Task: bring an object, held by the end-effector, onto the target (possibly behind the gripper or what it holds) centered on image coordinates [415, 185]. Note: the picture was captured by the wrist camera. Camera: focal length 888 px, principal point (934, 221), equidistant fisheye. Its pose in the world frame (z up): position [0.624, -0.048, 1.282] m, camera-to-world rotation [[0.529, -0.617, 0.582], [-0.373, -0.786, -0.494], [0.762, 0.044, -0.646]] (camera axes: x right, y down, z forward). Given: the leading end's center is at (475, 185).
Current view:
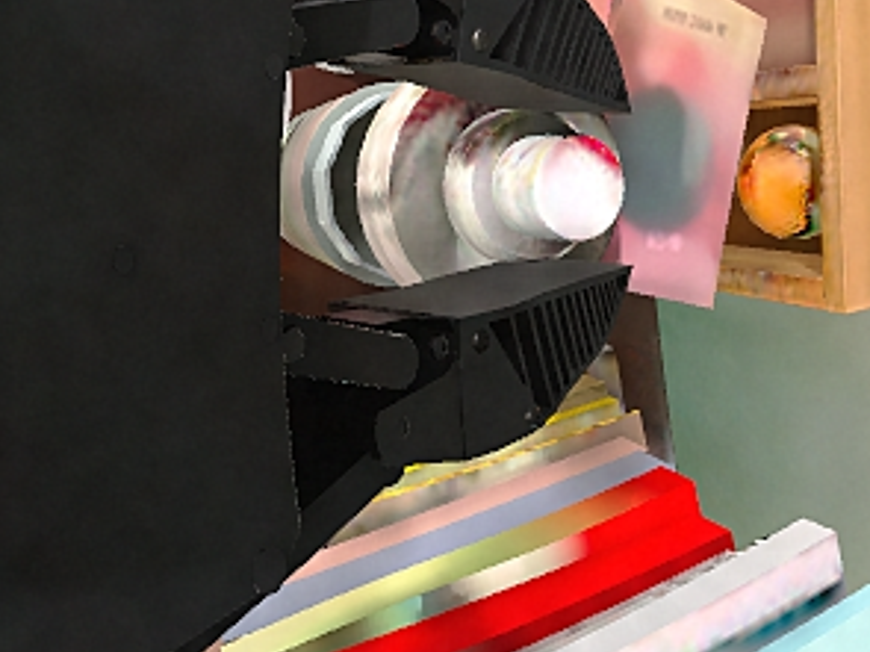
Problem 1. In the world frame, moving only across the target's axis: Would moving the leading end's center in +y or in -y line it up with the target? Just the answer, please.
+y
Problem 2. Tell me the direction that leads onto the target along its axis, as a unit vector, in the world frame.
[0.00, 0.00, -1.00]
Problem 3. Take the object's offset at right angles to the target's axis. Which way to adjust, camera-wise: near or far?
Near.
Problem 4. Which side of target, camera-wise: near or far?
Far.
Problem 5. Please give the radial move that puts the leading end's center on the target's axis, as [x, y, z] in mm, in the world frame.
[-3.1, 1.8, 0.0]
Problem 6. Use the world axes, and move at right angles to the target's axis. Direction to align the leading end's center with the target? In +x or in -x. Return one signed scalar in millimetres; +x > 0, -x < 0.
-3.1
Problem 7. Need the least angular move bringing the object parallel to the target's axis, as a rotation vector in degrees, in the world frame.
[-1, -2, 0]
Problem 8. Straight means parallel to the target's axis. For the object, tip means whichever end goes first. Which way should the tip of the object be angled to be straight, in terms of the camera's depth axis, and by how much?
Away from the camera, 2°
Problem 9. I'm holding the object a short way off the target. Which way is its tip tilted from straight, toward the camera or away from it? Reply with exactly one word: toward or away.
toward
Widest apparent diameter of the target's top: 195 px
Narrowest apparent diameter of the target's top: 176 px
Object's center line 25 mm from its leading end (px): (516, 186)
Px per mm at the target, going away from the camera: 3.3
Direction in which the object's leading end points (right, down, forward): [-0.78, -0.04, 0.62]
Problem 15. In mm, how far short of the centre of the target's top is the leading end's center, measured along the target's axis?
Can't tell exactly at this size: probably 29 to 56 mm. A closer look would settle it.
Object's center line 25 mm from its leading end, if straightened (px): (513, 186)
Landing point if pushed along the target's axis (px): (427, 183)
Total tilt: 2°
